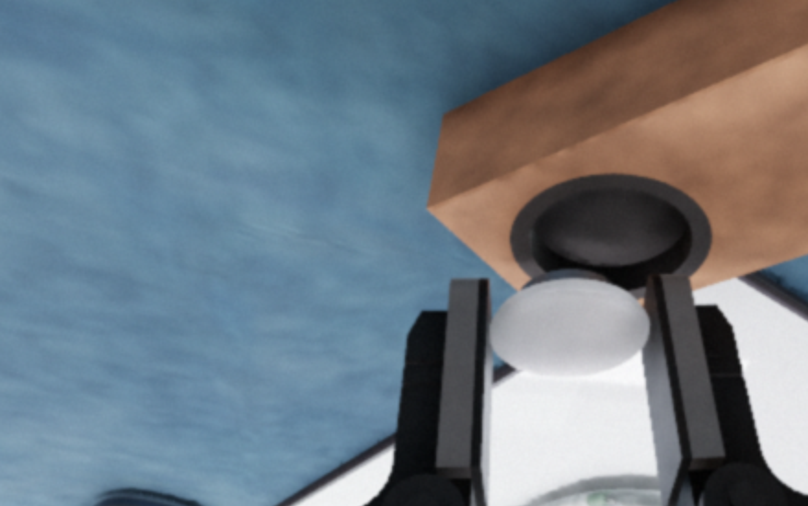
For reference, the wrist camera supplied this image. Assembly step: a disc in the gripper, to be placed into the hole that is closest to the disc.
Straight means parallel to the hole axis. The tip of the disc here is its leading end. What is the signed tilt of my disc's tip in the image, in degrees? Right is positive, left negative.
-3.7°
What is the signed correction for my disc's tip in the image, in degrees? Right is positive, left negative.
3.7°
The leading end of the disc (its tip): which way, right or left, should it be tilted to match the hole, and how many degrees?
Right, 3.7°
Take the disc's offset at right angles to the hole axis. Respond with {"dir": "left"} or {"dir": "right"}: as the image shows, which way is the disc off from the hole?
{"dir": "left"}
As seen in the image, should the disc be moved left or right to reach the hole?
Right
